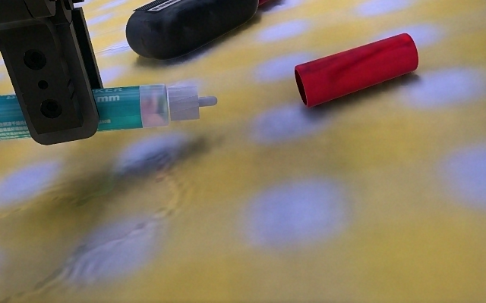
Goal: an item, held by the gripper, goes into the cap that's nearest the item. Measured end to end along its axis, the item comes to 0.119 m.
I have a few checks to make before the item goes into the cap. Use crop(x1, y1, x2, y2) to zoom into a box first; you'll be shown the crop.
crop(70, 0, 320, 250)
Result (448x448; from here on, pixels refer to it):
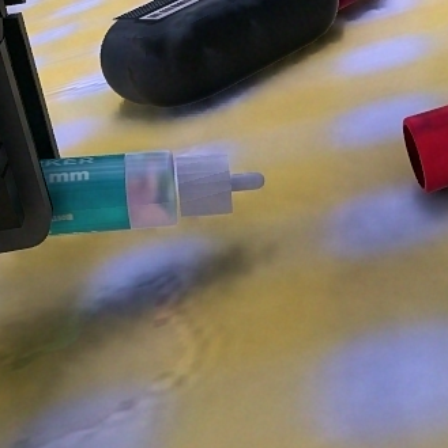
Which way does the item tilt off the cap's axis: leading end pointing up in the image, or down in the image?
down
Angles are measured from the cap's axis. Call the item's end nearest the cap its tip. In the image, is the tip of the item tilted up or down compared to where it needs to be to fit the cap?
down
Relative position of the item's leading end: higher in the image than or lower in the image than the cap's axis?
higher
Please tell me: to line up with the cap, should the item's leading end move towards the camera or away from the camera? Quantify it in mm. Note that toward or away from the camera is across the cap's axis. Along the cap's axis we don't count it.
away, 0.7 mm
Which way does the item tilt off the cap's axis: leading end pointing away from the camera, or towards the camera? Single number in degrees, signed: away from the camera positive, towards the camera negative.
+5
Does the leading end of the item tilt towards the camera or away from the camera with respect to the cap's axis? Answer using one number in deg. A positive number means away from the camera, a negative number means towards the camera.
+5
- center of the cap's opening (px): (414, 156)
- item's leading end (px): (264, 180)
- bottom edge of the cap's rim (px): (424, 188)
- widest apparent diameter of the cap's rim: 67 px
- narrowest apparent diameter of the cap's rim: 10 px
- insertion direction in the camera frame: [0.95, -0.31, 0.02]
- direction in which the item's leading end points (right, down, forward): [0.99, -0.09, 0.12]
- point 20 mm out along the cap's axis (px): (321, 186)
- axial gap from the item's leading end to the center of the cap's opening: 30.6 mm
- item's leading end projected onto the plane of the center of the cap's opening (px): (408, 133)
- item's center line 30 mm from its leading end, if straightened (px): (124, 225)
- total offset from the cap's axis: 4.8 mm
